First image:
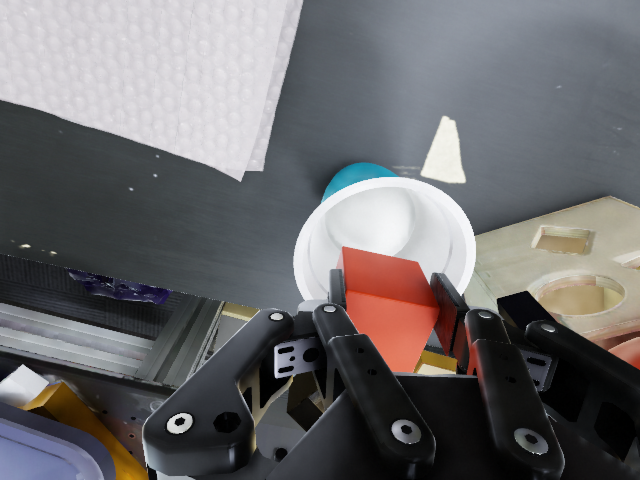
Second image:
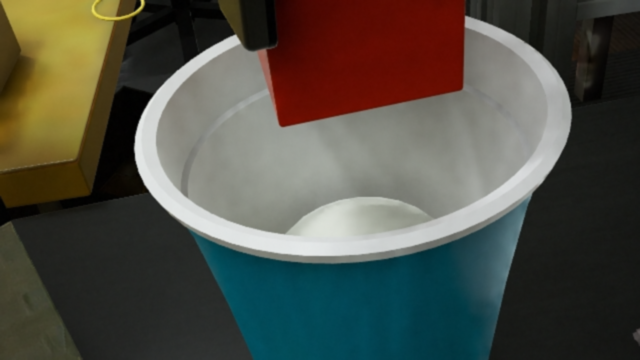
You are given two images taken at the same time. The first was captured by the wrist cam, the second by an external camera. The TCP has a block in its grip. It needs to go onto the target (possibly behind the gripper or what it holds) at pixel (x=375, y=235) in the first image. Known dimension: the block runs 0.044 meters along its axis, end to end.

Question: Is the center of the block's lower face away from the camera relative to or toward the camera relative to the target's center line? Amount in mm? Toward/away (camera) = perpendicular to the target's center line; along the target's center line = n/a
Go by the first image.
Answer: 10.6 mm away

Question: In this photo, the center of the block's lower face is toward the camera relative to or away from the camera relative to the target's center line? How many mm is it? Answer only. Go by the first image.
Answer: 10.6 mm away

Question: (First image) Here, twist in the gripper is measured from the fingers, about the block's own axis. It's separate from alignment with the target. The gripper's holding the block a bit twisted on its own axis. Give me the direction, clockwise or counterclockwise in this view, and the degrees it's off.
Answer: Clockwise, 11°

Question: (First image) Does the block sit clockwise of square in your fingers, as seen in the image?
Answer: Yes
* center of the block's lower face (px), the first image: (369, 286)
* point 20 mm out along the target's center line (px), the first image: (379, 248)
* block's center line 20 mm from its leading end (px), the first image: (373, 307)
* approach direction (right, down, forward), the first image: [0.01, -0.42, 0.91]
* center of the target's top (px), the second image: (360, 227)
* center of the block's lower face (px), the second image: (350, 65)
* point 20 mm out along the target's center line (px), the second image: (354, 170)
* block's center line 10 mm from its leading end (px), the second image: (347, 29)
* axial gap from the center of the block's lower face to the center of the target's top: 41.3 mm
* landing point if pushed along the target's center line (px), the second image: (362, 190)
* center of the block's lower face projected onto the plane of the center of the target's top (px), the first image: (362, 253)

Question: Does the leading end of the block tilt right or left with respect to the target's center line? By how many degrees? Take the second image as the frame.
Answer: 0°

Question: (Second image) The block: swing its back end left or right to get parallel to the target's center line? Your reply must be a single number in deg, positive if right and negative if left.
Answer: 0
